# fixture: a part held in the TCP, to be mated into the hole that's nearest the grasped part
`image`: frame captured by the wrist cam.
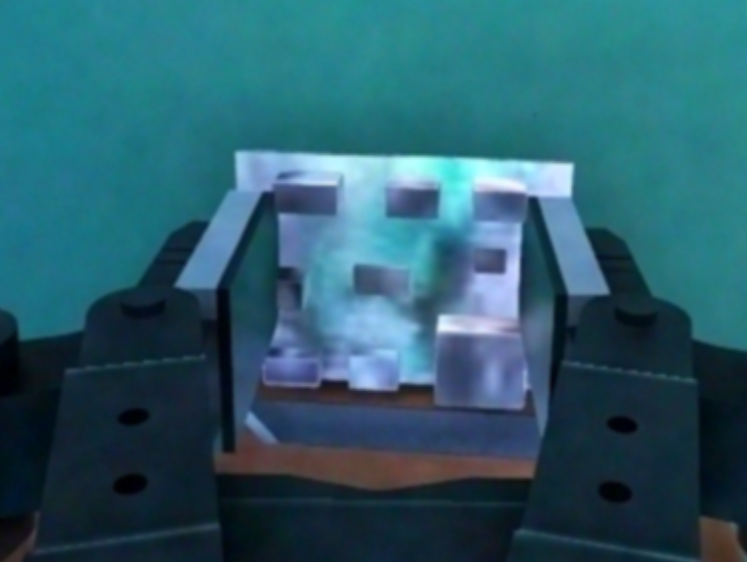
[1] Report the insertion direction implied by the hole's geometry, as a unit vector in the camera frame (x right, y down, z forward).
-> [-0.03, 0.97, 0.24]

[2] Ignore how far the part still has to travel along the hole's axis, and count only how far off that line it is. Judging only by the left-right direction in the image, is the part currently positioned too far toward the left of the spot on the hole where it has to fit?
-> Yes

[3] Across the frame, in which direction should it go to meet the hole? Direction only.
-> right

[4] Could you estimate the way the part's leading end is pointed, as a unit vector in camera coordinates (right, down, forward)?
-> [-0.02, 0.97, 0.24]

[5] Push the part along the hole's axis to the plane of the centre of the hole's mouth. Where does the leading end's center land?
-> (398, 403)

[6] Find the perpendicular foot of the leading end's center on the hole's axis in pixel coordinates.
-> (421, 419)

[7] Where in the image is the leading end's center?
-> (398, 392)

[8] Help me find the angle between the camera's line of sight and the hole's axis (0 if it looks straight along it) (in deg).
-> 59.4

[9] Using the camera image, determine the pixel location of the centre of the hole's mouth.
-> (421, 429)

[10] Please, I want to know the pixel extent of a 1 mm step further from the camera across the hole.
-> 3.5

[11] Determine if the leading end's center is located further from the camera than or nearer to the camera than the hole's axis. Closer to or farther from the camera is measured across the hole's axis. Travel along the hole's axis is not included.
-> Further

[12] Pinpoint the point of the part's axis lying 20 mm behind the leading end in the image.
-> (399, 276)
